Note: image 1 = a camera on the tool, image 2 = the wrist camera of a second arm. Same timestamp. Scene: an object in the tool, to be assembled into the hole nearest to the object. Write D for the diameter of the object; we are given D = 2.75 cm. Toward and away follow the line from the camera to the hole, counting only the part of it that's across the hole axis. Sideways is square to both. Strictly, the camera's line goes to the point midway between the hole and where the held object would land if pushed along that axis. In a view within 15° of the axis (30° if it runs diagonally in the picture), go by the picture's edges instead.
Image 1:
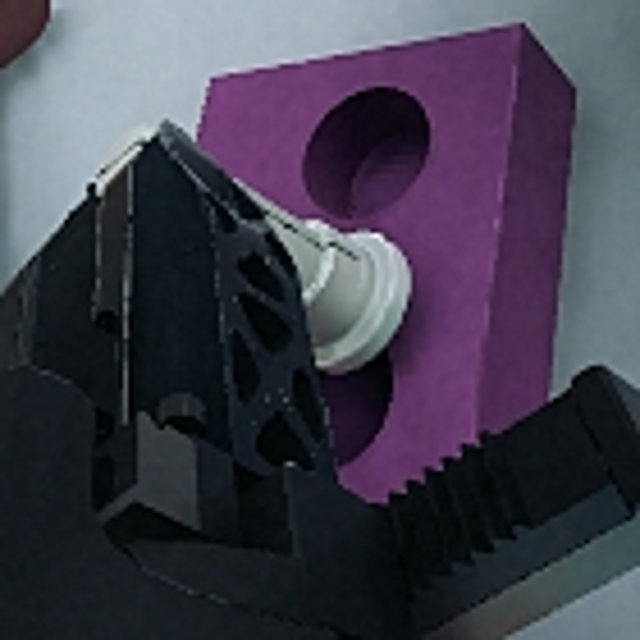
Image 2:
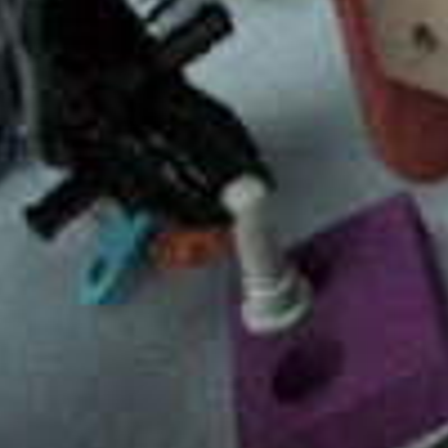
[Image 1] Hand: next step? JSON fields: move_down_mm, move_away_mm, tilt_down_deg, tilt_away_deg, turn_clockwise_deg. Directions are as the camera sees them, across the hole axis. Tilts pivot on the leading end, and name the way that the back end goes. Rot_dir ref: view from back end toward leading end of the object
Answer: {"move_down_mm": 17.1, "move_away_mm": 1.6, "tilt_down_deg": 1, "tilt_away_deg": -16, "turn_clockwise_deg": 0}
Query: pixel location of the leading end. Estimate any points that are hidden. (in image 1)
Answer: [359, 308]
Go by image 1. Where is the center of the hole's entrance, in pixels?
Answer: [321, 389]
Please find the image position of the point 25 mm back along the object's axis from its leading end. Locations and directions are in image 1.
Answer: [263, 249]
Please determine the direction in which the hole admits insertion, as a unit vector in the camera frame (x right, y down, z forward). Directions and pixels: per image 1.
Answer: [0.64, 0.43, 0.64]
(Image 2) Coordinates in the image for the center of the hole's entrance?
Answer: [297, 282]
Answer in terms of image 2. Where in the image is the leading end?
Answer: [279, 310]
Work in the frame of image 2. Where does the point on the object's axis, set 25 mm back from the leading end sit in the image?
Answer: [264, 261]
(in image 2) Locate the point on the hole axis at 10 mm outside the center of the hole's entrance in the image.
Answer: [285, 263]
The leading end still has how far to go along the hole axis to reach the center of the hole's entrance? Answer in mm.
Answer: 3.0 mm
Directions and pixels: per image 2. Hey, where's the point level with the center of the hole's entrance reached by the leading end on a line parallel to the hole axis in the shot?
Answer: [283, 315]
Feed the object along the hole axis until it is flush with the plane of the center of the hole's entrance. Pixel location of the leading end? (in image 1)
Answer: [367, 312]
